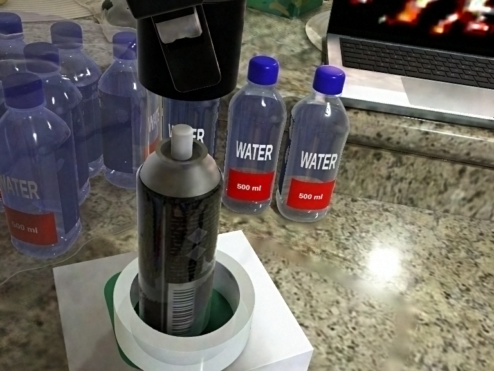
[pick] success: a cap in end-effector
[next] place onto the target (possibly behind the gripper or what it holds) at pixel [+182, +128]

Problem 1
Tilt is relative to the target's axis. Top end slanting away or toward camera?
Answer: toward

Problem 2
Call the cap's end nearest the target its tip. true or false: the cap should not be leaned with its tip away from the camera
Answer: true

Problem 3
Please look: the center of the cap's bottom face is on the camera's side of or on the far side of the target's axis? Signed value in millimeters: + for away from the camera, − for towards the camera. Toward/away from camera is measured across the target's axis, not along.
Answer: +0.8

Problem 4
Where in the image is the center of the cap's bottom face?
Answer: (187, 77)

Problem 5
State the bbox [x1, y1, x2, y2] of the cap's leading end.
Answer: [137, 56, 236, 101]

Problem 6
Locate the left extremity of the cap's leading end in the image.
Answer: (137, 73)

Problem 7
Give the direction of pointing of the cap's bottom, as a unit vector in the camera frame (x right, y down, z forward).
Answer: [-0.12, 0.78, 0.61]

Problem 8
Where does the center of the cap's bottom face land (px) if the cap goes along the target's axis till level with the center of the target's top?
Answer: (185, 127)
